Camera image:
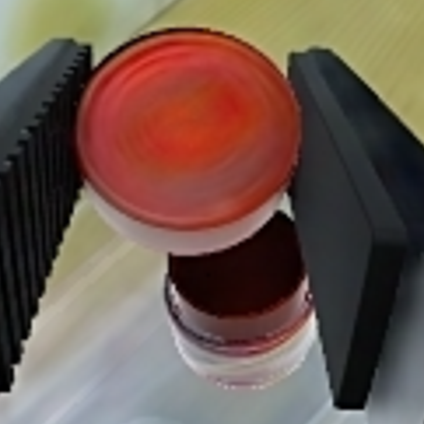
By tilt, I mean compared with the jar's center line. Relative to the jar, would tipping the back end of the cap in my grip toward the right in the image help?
No
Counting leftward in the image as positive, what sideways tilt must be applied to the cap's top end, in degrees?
5°
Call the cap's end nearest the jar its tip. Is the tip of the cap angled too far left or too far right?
Too far left
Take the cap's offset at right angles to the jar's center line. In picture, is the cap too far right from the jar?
No
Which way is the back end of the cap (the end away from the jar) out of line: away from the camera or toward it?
Toward it
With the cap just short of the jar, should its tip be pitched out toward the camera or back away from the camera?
Out toward the camera
